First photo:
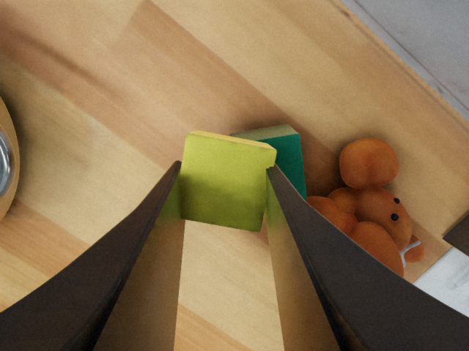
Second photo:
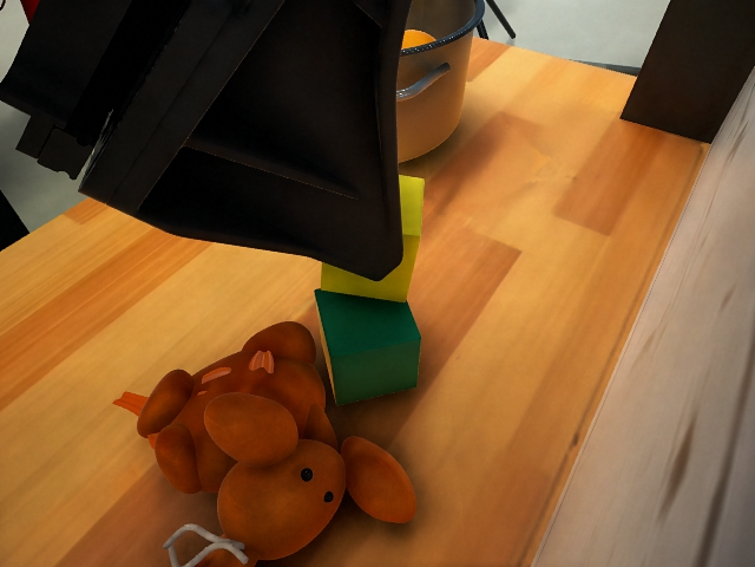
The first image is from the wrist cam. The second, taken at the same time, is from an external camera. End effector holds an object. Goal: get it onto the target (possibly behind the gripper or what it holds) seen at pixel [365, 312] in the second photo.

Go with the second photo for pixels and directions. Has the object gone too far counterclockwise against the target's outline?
No
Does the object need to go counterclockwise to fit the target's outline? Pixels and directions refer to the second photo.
Yes
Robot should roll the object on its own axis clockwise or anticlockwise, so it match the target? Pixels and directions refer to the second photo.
anticlockwise
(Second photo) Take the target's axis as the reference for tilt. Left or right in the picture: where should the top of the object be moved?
Left
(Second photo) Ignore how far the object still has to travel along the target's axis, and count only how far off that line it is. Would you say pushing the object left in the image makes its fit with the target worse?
No
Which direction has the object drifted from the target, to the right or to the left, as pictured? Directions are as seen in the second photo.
It has drifted to the right.
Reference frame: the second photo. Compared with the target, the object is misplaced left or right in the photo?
Right
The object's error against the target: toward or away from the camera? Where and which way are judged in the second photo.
Away
